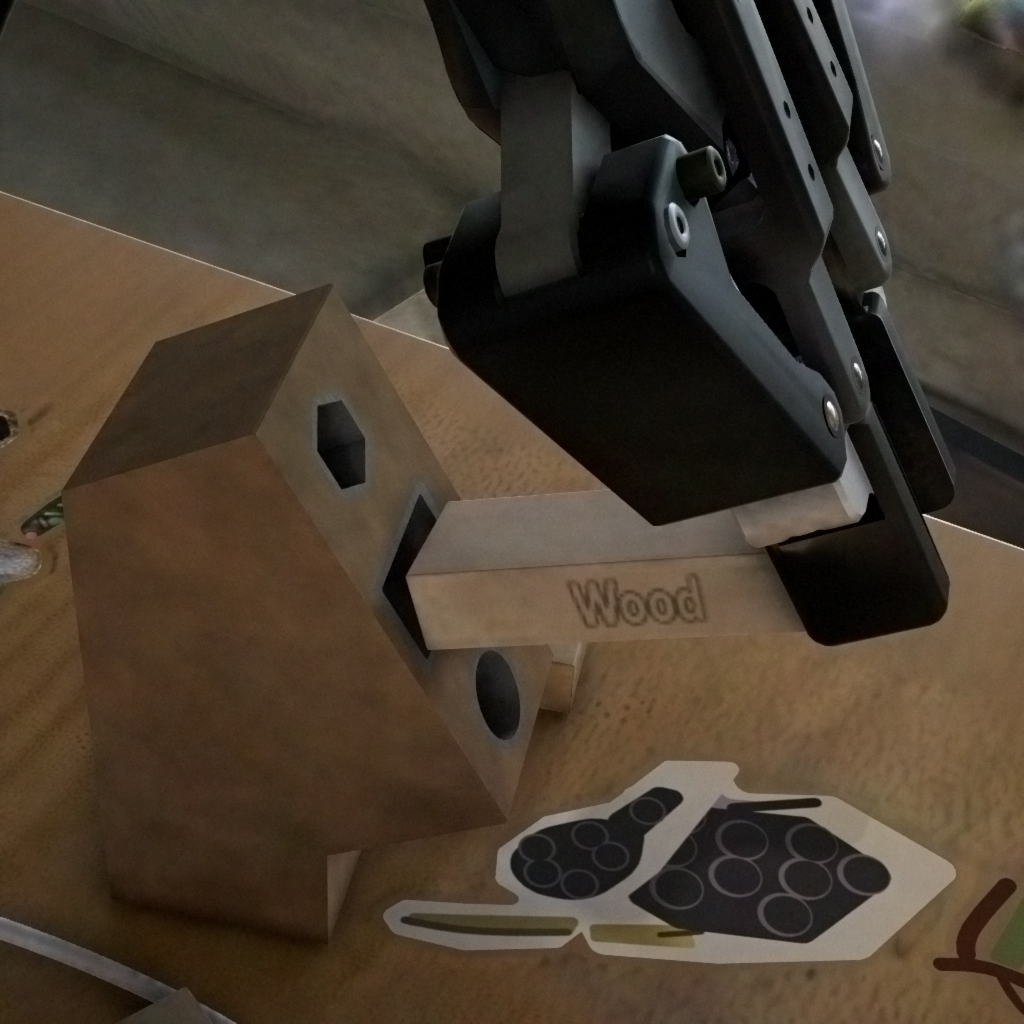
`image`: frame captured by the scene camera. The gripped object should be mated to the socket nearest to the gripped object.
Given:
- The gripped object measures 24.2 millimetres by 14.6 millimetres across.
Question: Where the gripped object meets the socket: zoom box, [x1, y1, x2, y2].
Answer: [250, 250, 780, 780]
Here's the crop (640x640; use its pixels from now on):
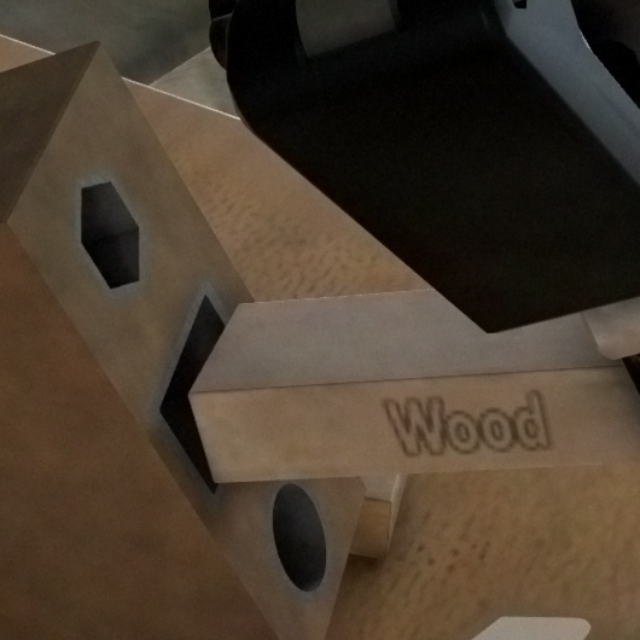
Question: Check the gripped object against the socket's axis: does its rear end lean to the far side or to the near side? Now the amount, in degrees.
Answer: 6° to the far side
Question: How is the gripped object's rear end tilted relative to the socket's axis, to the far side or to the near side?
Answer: Far side
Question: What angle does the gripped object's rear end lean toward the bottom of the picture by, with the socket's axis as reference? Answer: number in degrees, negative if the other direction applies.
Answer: 10
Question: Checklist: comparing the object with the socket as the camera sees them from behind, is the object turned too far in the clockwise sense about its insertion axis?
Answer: Yes
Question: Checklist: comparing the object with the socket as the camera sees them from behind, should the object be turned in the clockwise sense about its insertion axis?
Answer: No
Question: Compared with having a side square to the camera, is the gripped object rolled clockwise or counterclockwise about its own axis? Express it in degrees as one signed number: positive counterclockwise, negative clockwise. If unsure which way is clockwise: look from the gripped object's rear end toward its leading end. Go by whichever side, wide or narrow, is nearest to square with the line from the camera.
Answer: 31
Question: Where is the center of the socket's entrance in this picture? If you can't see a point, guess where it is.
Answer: (209, 392)
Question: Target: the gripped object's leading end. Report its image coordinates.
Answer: (225, 391)
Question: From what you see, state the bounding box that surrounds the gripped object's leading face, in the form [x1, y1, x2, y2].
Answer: [185, 302, 261, 484]
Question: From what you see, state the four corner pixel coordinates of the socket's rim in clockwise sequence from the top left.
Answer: (205, 293), (256, 376), (213, 496), (158, 410)
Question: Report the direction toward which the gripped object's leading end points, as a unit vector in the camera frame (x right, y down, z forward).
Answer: [-0.94, 0.07, 0.33]
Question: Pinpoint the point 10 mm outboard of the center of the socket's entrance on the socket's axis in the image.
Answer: (271, 377)
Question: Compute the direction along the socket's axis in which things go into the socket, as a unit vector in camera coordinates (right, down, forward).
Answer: [-0.88, 0.23, 0.42]
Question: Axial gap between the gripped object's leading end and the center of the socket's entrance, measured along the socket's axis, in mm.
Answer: 3 mm
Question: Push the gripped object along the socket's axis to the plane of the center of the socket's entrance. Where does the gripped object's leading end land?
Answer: (208, 396)
